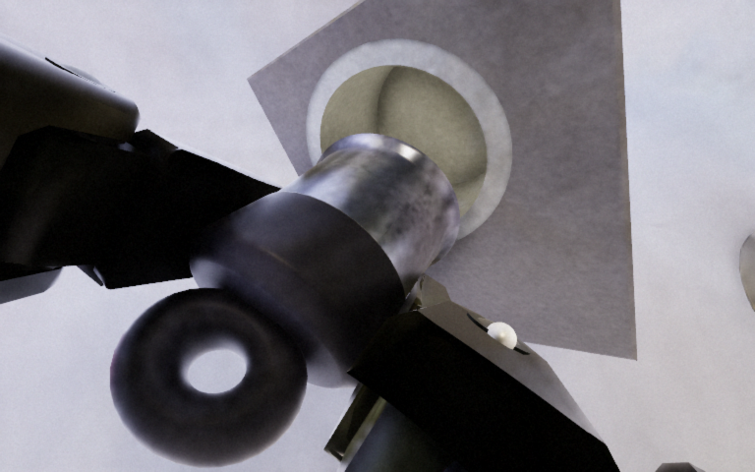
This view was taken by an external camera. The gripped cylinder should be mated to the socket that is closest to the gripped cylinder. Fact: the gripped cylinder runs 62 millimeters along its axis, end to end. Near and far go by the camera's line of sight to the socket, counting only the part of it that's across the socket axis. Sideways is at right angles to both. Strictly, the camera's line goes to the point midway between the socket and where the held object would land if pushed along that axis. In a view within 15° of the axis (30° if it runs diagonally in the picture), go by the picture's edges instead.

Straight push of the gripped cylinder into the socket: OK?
No. Shift the gripped cylinder 6.3 mm up in the image and 11.2 mm towards the camera. Then slide it straight in.
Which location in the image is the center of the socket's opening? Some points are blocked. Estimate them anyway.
(392, 161)
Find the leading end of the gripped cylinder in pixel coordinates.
(379, 209)
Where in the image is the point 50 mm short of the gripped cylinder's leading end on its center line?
(221, 371)
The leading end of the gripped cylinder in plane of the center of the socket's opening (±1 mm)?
No
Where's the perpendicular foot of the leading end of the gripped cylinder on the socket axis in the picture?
(386, 167)
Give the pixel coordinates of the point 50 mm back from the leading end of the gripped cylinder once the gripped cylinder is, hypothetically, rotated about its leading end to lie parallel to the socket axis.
(220, 370)
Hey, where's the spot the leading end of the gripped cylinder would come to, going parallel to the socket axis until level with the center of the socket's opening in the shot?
(385, 203)
